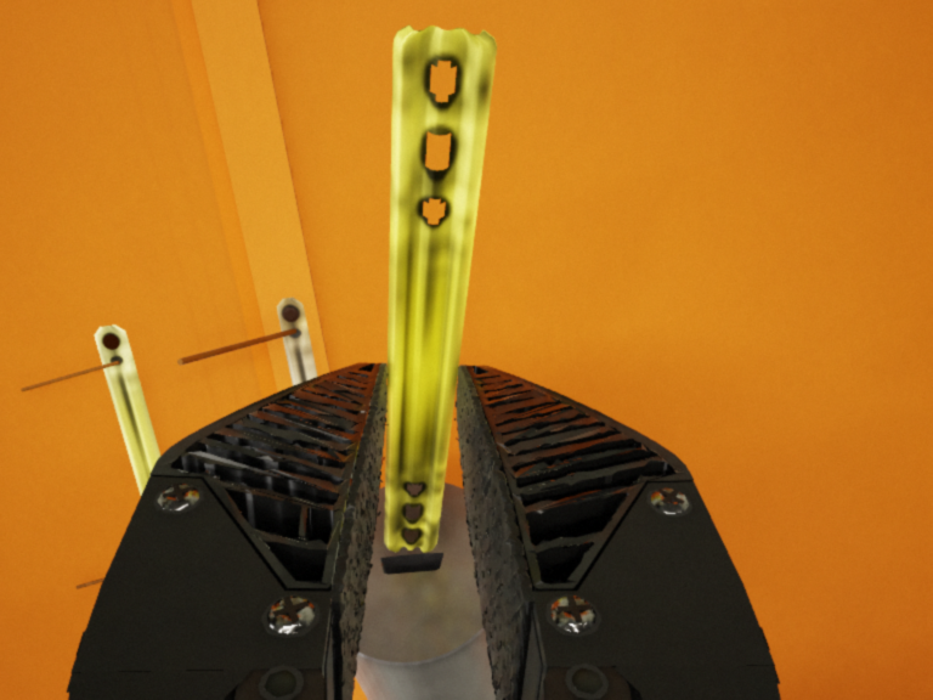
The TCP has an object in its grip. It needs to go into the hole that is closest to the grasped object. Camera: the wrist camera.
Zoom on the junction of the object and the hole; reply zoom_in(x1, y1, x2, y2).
zoom_in(320, 430, 500, 610)
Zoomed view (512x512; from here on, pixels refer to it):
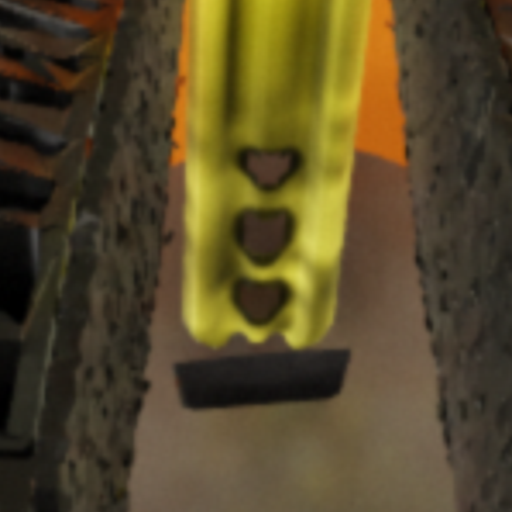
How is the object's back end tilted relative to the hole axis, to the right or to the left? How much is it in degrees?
Right, 10 degrees
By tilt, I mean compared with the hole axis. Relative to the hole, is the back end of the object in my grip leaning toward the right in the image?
Yes
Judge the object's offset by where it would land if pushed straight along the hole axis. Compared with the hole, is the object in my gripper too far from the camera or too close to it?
It's too far from the camera.
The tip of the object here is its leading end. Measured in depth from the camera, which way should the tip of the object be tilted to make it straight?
Toward the camera
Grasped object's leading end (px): (257,338)
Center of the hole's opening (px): (260,379)
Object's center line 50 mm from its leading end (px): (280,8)
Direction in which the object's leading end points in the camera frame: [-0.09, 0.67, 0.73]
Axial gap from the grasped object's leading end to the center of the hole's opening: 4 mm
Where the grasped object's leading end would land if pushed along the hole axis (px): (263,357)
